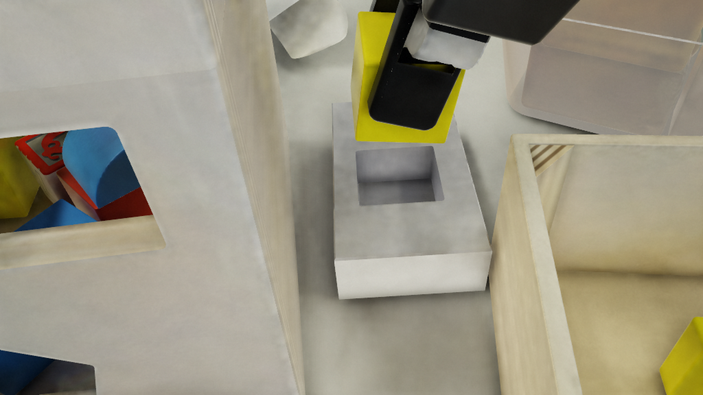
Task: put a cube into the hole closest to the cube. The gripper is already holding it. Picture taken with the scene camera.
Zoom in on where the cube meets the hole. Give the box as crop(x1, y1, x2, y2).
crop(290, 50, 500, 260)
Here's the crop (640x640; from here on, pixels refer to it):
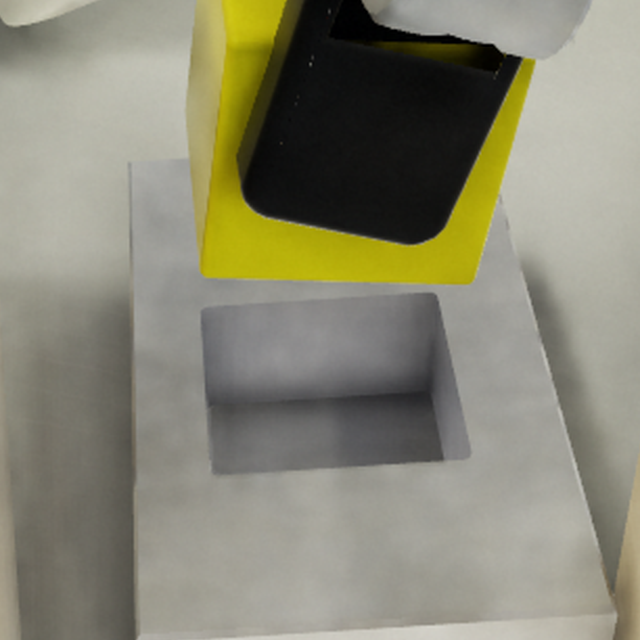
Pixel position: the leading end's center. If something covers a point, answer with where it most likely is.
(322, 196)
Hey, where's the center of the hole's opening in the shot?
(329, 379)
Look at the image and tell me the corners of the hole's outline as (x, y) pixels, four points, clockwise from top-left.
(200, 307), (436, 291), (473, 459), (210, 476)
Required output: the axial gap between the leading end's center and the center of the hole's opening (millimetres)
30 mm
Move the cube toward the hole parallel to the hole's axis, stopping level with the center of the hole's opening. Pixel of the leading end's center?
(323, 389)
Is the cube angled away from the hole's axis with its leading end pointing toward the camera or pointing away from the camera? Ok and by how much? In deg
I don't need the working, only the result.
Away, 2°
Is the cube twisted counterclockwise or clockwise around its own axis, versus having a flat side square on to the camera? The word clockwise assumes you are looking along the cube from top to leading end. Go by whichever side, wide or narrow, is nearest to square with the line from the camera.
Counterclockwise
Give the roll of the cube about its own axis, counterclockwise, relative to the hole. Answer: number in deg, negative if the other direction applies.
+1
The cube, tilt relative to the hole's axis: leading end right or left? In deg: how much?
Left, 8°
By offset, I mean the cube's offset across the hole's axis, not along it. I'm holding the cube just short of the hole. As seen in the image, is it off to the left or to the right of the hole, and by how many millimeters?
To the left, 1 mm
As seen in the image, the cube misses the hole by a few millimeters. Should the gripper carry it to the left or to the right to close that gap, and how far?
To the right, 1 mm
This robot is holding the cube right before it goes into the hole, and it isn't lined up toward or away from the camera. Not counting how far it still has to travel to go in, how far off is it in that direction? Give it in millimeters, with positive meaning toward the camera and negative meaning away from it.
+2 mm
